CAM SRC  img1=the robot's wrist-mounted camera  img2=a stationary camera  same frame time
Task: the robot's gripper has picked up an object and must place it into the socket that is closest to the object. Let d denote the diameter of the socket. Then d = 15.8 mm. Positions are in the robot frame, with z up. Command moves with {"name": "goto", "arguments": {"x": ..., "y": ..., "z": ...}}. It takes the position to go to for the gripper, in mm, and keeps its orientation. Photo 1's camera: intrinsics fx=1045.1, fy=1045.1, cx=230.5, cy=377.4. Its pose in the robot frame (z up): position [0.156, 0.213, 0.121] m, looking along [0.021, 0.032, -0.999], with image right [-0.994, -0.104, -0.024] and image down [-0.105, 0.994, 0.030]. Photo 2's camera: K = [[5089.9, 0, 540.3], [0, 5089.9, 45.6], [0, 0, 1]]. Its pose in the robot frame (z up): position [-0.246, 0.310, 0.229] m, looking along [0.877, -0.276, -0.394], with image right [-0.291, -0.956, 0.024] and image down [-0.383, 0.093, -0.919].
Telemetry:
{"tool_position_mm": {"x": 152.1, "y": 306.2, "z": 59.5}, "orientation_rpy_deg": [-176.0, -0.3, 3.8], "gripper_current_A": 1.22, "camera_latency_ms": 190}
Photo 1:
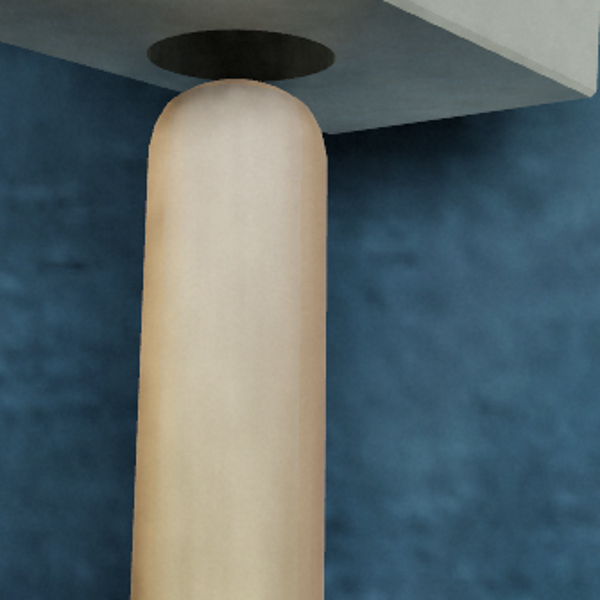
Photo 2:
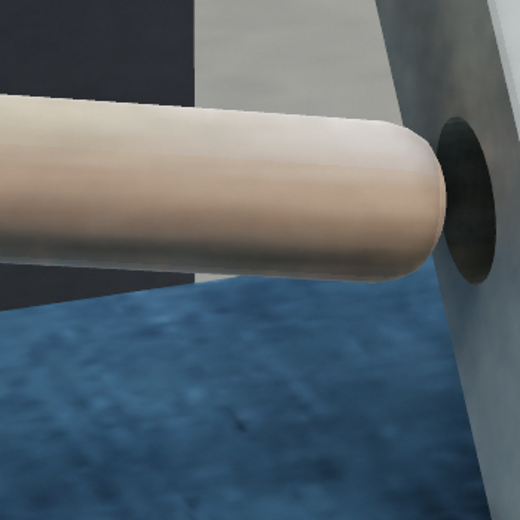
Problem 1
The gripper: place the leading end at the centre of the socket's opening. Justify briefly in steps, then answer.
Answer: Now at {"x": 152.1, "y": 306.2, "z": 59.5}
Move by {"x": 0.2, "y": -3.5, "z": 0.0}
x: 152.1 + 0.2 = 152.3
y: 306.2 - 3.5 = 302.7
z: 59.5 + 0.0 = 59.5
Answer: {"name": "goto", "arguments": {"x": 152.3, "y": 302.7, "z": 59.5}}
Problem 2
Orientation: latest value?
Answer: [-176.0, -0.3, 3.8]
